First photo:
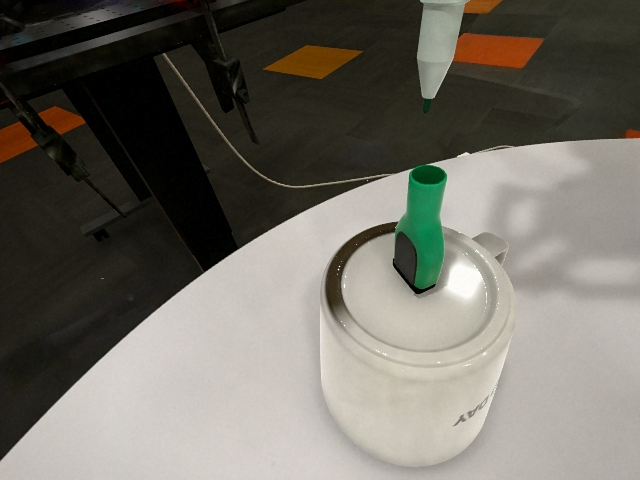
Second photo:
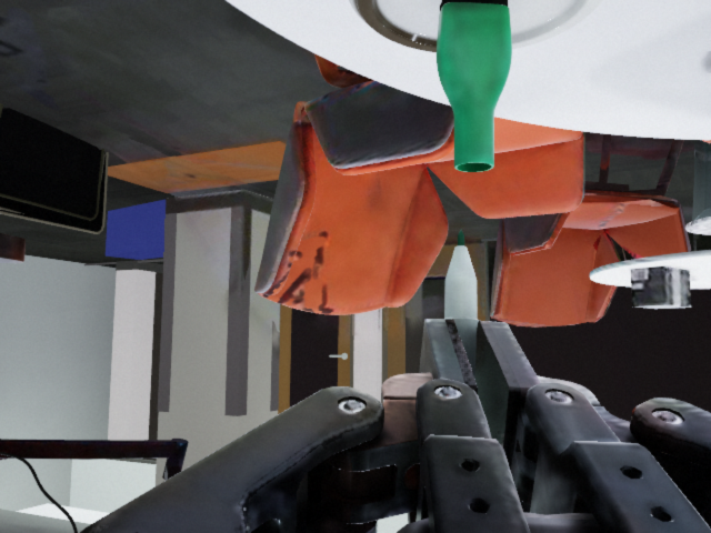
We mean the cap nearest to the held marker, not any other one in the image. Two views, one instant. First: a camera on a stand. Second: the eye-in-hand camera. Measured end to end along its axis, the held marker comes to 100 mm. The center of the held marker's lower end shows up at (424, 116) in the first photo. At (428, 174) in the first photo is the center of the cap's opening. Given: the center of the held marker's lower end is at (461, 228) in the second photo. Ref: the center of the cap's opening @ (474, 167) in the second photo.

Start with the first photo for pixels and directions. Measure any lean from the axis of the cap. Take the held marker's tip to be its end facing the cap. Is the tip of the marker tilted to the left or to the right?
The tip is tilted to the left.
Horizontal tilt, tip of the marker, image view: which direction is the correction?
Right
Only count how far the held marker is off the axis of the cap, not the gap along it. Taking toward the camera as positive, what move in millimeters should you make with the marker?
2.2 mm
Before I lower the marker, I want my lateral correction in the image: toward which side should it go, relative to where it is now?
The right.
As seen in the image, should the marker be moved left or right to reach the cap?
Right
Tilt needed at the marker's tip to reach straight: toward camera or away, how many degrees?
Away, 4°
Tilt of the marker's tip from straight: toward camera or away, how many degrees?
Toward, 4°
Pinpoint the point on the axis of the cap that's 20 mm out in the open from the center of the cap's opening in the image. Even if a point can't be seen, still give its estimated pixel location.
(437, 108)
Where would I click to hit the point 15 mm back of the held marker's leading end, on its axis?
(435, 52)
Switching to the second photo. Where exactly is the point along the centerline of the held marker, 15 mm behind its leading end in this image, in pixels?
(460, 283)
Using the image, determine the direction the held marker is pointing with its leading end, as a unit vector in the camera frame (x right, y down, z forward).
[0.04, -0.98, 0.21]
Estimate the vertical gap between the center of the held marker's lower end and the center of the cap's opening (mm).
16.8 mm
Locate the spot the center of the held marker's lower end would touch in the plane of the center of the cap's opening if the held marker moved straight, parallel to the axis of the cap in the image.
(460, 167)
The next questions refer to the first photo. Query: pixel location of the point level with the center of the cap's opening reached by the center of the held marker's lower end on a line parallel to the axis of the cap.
(418, 169)
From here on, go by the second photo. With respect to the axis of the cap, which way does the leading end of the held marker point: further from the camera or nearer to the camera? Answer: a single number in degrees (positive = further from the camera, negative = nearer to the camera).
5
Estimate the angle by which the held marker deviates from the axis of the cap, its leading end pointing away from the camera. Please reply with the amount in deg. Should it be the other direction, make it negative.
5
